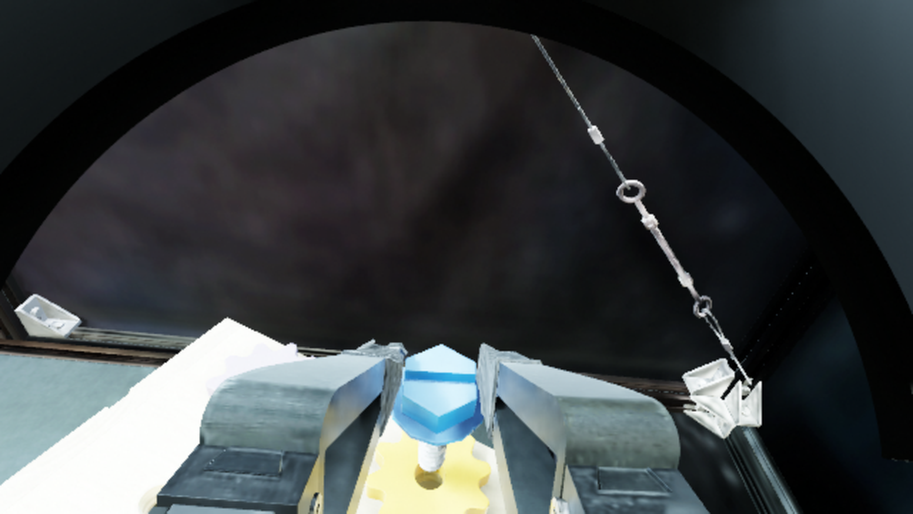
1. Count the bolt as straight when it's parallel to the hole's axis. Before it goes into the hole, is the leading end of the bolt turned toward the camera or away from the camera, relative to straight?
away
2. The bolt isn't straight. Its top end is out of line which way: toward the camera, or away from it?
toward
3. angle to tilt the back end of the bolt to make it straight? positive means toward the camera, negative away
-6°
